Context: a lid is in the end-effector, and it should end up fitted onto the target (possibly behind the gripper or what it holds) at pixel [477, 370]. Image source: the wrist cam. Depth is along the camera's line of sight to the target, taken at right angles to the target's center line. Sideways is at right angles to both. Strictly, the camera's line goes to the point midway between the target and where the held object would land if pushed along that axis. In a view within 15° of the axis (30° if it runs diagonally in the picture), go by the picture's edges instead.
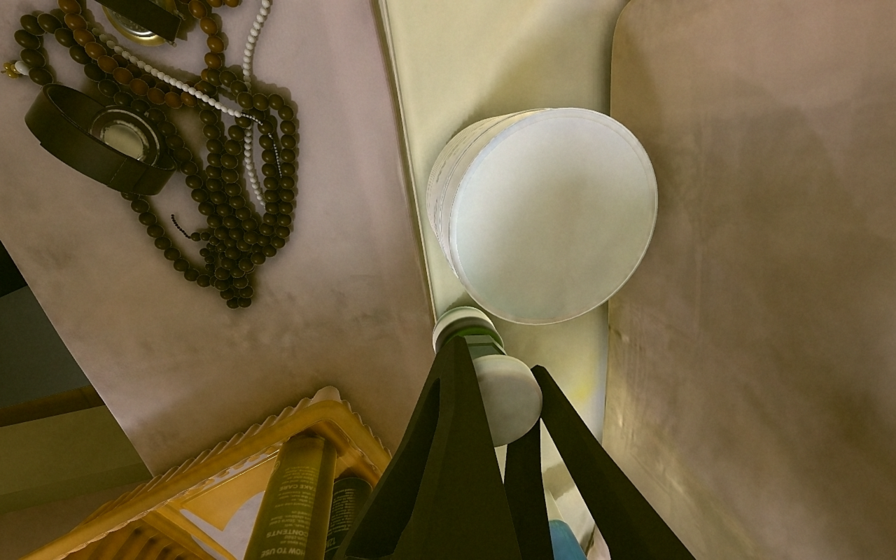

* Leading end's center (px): [488, 393]
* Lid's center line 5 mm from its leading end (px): [492, 404]
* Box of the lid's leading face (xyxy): [441, 354, 534, 429]
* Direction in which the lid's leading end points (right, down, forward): [-0.16, -0.41, 0.90]
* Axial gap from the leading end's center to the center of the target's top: 23.5 mm
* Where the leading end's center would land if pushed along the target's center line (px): [472, 355]
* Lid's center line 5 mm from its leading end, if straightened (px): [492, 403]
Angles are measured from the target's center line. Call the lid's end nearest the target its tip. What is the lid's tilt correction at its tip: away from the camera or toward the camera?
The tip needs 2° away from the camera.
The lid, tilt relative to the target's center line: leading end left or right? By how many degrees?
2 degrees right
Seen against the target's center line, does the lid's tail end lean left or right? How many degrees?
2 degrees left
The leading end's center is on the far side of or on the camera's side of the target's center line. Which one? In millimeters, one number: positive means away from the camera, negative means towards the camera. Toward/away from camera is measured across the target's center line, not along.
-7.7
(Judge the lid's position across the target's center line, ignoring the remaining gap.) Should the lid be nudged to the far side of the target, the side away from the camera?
Yes
